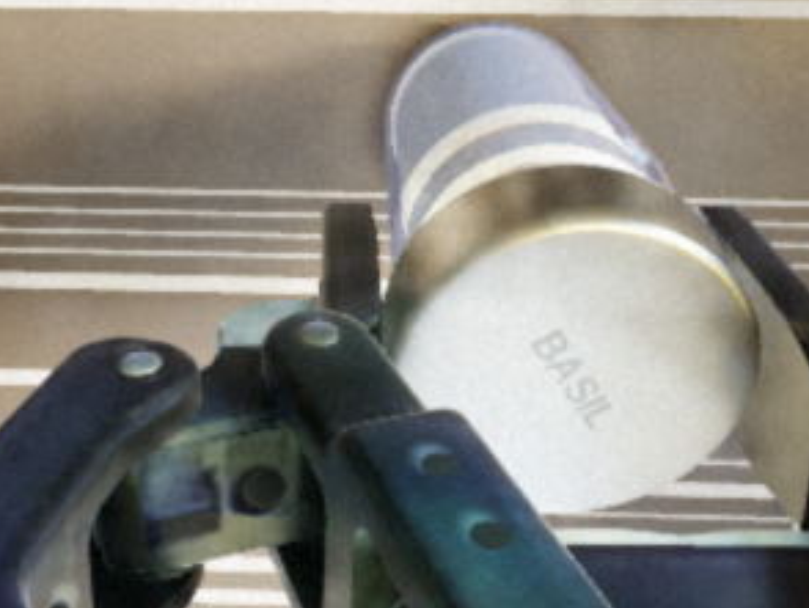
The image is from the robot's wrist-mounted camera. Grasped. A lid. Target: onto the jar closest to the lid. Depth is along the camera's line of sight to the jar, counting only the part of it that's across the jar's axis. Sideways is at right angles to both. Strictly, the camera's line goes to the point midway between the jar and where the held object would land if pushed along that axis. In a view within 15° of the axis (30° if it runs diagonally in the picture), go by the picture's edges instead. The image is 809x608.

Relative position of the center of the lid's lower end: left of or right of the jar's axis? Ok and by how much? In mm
0.9 mm left

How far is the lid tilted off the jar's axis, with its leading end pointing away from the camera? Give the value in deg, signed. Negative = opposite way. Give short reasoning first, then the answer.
If it were straight, the lid would be seen about 26° from end-on
It's seen about 38° from end-on
Its back end leans 38 - 26 = 12° away from the camera, so its leading end points toward the camera
Answer: -12

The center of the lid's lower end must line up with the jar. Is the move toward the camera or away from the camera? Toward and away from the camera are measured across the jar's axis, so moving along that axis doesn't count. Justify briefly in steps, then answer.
Leading end at (553, 311), jar at (536, 248)
Gap along the axis ≈ 24.2 mm
Pushed straight on, it lands at (528, 244)
Its miss has a component of 6.9 px toward the camera
Scale that way ≈ 6.24 px/mm
Offset = 6.9 / 6.24 = 1.1 mm
Answer: away

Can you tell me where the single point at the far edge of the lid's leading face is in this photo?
(600, 432)

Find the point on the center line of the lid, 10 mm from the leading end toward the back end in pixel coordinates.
(569, 360)

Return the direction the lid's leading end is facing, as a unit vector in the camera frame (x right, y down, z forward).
[-0.02, -0.46, 0.89]

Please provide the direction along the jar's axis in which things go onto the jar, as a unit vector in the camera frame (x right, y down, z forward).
[0.04, -0.26, 0.97]

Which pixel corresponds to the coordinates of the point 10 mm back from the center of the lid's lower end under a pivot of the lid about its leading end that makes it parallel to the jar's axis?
(566, 345)

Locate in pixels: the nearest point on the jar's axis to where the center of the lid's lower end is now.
(562, 316)

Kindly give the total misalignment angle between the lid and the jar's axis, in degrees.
13
